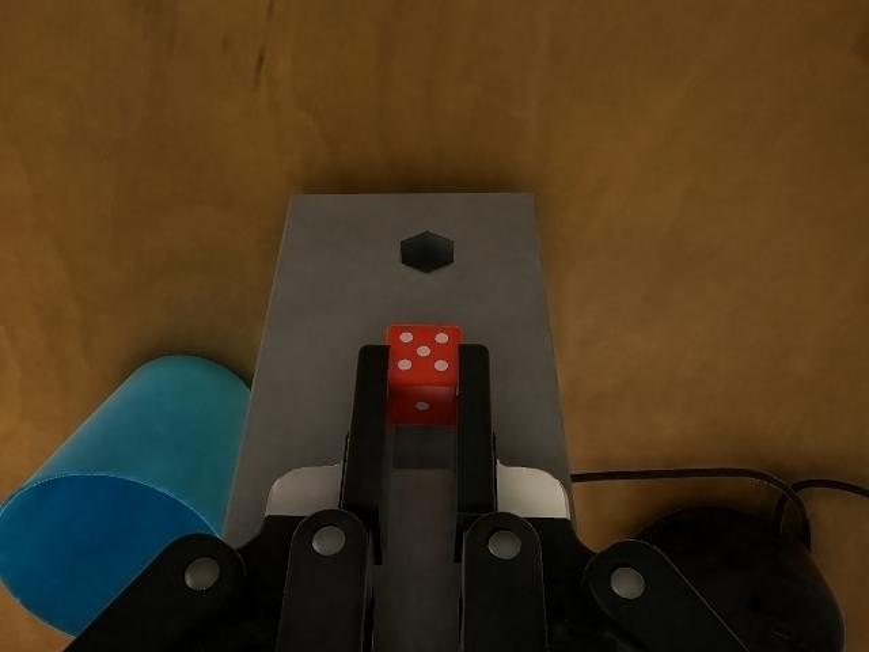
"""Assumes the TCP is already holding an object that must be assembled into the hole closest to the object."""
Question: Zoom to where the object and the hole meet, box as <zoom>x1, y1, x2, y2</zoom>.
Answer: <zoom>280, 270, 530, 520</zoom>
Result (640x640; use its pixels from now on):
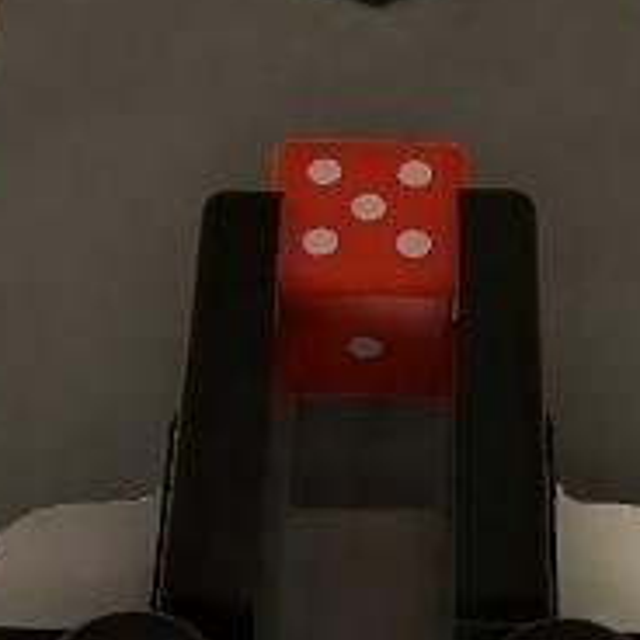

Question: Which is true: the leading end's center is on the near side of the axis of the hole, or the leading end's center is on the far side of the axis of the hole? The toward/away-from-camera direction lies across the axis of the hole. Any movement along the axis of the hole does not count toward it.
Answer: near side

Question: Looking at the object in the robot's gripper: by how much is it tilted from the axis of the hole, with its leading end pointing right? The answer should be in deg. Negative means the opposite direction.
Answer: -2

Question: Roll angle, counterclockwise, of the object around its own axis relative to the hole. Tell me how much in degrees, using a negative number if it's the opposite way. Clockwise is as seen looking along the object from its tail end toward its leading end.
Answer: -1

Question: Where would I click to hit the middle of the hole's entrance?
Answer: [370, 420]

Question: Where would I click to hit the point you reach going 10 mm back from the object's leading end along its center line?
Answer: [368, 250]

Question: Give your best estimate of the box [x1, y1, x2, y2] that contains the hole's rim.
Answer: [267, 338, 471, 507]

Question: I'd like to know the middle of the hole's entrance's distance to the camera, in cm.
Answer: 17.6 cm

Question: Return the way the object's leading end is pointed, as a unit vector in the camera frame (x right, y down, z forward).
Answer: [-0.01, 0.67, 0.74]

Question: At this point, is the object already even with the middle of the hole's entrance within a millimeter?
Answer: no

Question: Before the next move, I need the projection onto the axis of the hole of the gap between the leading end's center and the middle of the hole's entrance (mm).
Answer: 19

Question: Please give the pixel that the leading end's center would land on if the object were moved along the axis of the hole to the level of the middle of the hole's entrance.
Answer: [373, 450]

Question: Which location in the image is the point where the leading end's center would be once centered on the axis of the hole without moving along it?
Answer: [365, 295]

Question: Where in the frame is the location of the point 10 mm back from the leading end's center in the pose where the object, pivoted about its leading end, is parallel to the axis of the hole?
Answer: [364, 251]
